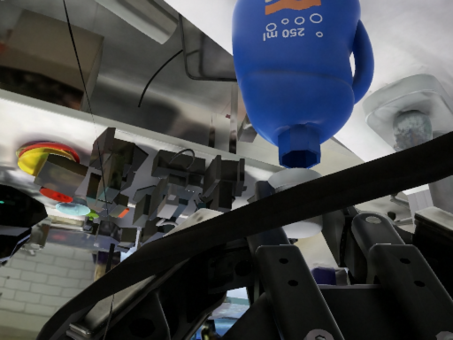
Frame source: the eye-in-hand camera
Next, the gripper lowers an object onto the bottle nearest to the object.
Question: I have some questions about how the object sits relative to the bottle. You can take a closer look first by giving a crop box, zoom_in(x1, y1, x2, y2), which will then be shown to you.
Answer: zoom_in(200, 130, 330, 260)
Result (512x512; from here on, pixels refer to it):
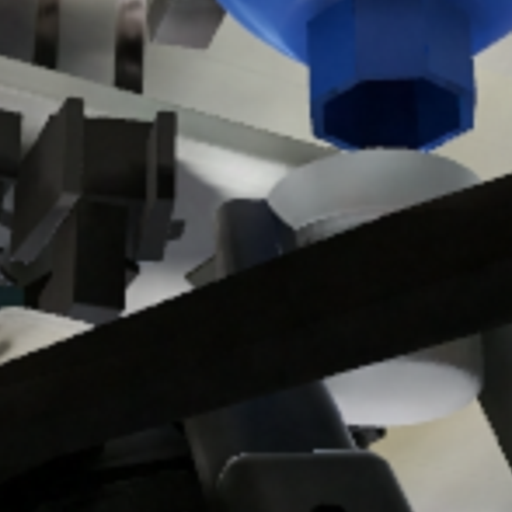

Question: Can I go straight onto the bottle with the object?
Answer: No. Swing the object's tail end 2° left, pivoting on its leading end. Shift the object 2.5 mm right and 1.9 mm to the near side. Then guide it straight on.
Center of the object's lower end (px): (374,201)
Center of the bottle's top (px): (392,116)
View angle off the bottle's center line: 59°
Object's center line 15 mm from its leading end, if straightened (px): (381,324)
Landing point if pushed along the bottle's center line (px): (370,125)
